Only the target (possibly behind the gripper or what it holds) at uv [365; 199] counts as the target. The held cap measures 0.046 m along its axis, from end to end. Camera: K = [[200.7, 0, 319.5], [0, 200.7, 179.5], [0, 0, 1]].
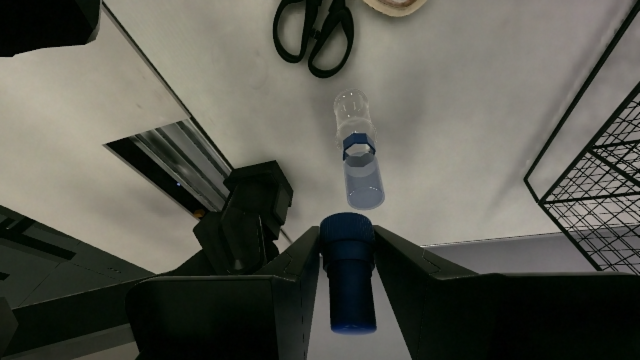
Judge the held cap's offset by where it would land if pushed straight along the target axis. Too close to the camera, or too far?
Too far.
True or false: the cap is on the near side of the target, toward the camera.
False
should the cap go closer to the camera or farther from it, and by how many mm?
closer to the camera, 6.9 mm
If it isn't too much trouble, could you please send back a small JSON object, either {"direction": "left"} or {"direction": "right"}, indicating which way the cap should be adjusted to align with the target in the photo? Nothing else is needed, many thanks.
{"direction": "right"}
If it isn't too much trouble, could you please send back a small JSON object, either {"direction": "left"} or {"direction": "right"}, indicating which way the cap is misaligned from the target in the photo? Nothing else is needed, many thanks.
{"direction": "left"}
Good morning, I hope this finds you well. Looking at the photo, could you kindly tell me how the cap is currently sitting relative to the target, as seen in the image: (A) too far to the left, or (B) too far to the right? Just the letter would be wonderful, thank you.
A
